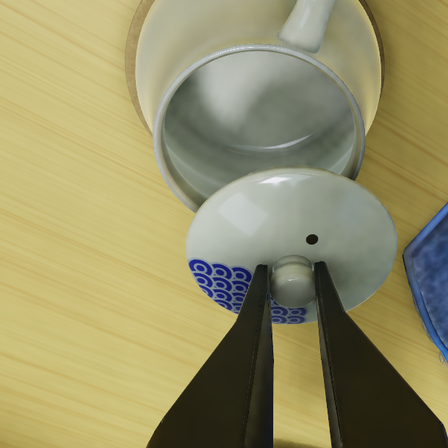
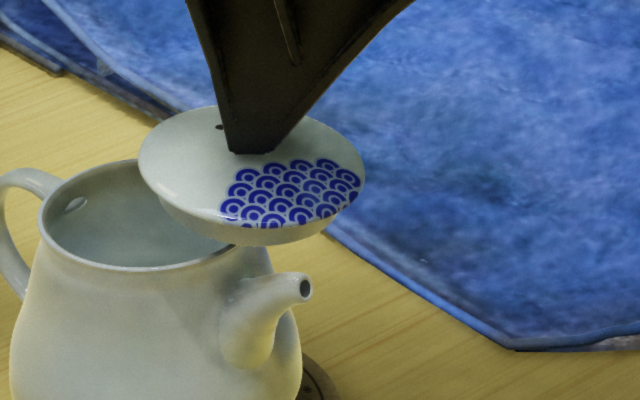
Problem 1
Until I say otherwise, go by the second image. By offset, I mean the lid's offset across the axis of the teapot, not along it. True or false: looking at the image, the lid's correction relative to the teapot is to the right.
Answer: False
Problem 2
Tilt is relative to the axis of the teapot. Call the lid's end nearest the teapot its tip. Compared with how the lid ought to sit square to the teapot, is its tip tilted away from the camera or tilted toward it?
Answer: Away from the camera
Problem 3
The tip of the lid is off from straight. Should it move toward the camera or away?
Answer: toward
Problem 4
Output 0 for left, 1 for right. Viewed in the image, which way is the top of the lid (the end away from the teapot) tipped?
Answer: 1
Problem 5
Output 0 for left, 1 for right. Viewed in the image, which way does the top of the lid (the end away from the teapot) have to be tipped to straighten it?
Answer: 0
